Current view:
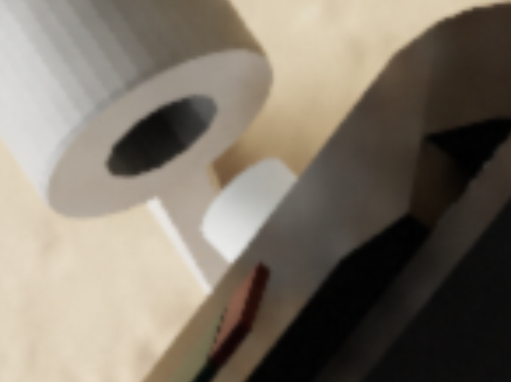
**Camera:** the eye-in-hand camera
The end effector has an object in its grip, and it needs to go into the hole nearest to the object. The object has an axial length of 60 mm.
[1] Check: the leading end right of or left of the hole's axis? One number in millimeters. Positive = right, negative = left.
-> 2

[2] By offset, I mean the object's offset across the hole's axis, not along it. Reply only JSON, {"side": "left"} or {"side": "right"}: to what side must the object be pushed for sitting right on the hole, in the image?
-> {"side": "left"}

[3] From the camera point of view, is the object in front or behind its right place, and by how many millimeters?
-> Behind, 4 mm

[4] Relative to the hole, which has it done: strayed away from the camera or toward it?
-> away

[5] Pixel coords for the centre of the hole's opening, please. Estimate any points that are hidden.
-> (162, 136)

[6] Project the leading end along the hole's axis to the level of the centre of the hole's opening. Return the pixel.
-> (201, 138)

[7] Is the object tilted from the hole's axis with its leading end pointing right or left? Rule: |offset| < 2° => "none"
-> Left

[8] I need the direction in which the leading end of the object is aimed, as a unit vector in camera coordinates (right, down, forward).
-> [-0.69, -0.69, 0.21]
